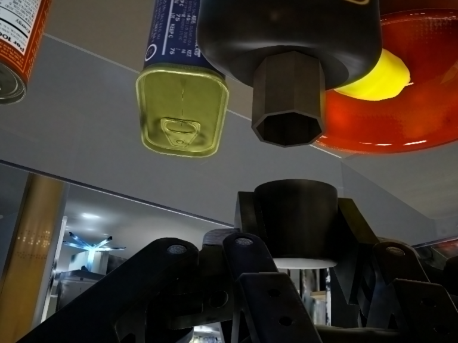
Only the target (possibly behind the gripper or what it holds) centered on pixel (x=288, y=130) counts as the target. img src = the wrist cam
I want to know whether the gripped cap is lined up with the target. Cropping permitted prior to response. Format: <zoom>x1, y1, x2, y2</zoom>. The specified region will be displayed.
<zoom>180, 40, 450, 310</zoom>
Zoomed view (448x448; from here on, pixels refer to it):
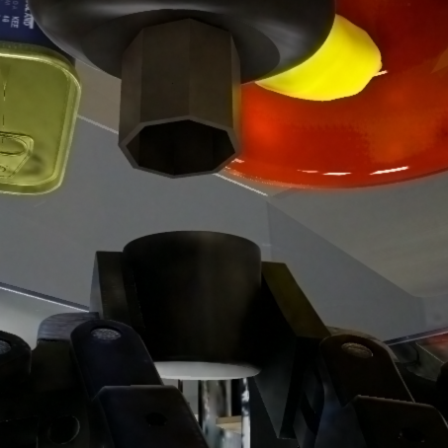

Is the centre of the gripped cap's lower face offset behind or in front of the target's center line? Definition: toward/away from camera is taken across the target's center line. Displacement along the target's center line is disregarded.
behind

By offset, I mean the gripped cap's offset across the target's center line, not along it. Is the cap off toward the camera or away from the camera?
away from the camera

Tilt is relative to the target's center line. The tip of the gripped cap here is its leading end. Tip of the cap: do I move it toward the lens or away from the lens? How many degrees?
Away from the lens, 6.1°

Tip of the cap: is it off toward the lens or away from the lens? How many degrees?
Toward the lens, 6.1°

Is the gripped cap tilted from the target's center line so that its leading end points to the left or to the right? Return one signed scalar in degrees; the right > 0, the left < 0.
0.3

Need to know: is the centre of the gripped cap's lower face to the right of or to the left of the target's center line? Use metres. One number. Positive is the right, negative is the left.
0.002

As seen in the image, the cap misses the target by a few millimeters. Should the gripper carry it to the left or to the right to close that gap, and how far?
To the left, 2 mm

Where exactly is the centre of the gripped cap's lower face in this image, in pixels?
(190, 250)

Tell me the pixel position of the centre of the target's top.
(180, 149)

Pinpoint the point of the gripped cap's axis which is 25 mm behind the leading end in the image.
(190, 364)

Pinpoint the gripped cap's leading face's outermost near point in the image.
(191, 229)

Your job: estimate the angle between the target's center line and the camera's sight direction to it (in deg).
59.7°

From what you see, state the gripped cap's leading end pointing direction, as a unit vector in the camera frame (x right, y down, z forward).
[0.05, -0.95, 0.32]

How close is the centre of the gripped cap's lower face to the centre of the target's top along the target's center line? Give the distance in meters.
0.013 m

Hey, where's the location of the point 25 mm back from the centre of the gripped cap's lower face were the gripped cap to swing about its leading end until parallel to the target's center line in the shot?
(190, 362)
